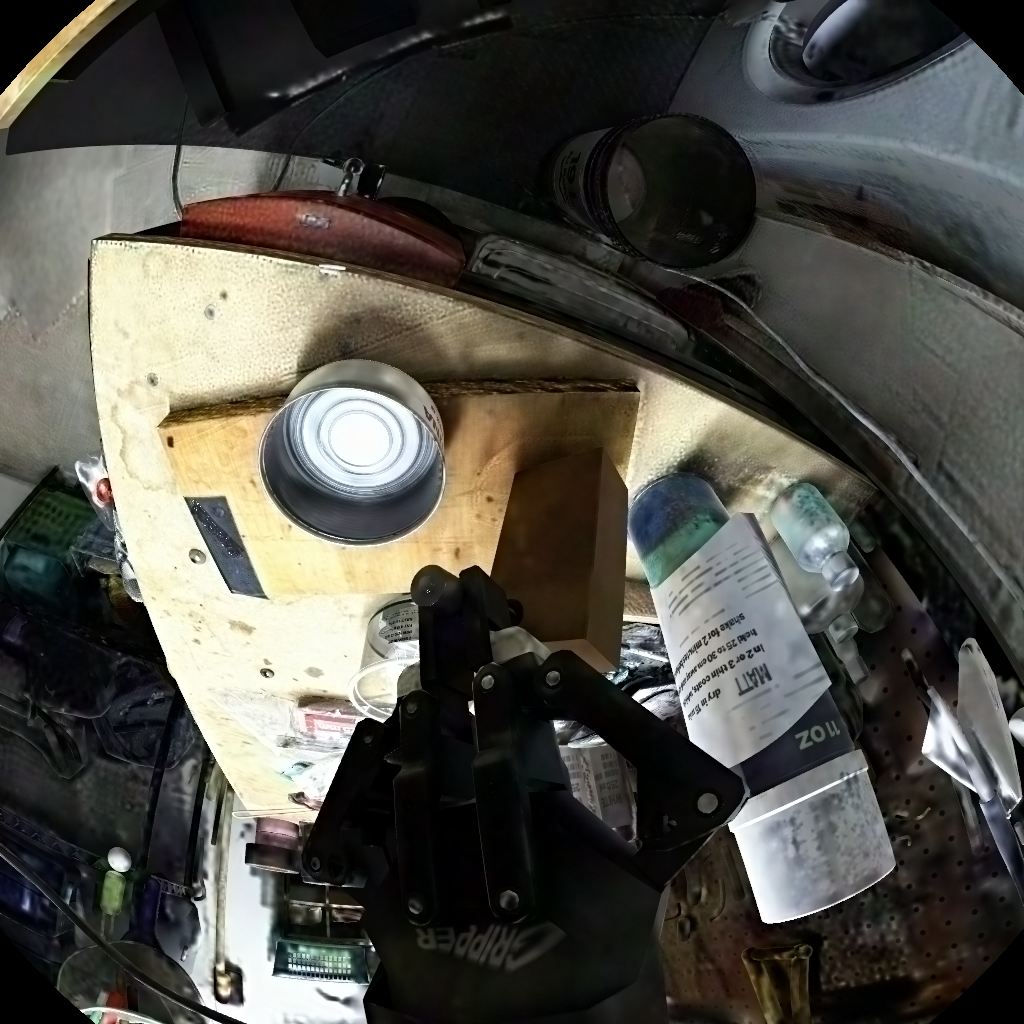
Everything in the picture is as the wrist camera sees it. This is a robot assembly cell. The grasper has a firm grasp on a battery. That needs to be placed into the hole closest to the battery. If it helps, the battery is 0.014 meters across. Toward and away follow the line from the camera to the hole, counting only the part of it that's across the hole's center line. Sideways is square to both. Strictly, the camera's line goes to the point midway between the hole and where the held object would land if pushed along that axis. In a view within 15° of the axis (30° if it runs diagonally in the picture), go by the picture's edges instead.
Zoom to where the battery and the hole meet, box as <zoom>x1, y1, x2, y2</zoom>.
<zoom>400, 510, 570, 680</zoom>
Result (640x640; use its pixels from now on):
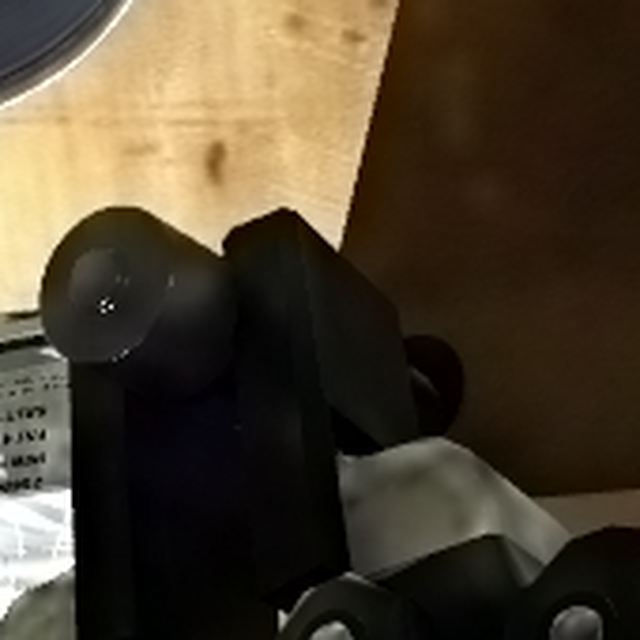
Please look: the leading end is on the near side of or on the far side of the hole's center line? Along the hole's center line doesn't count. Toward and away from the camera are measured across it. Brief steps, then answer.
Leading end at [386, 431], hole at [399, 400]
Gap along the axis ≈ 5.3 mm
Pushed straight in, it lands at [414, 452]
Its miss has a component of 43.6 px to the near side
Scale that way ≈ 6.73 px/mm
Offset = 43.6 / 6.73 = 6.5 mm
So: Near side
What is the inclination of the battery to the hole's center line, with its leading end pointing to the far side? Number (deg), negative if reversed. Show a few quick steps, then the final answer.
Leading end at [386, 431]
50 mm back along its center line: [94, 278]
If it were straight, that would be at [72, 173]
The difference has a component of 70.6 px to the near side
At about 6.73 px/mm, that's 70.6 / 6.73 = 10.5 mm
Its back end leans asin(10.5 / 50) = 12° that way, so its leading end points to the far side
So: +12
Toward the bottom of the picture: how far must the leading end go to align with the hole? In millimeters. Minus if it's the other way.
-3.4
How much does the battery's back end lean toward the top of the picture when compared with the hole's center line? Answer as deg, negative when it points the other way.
-6
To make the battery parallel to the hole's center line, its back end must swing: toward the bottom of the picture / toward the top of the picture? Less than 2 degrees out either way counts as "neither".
Up
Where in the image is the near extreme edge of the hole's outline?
[443, 435]
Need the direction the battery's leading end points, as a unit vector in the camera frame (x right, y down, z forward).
[0.46, 0.44, 0.77]
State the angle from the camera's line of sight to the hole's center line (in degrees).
44
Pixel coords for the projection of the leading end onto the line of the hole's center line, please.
[373, 378]
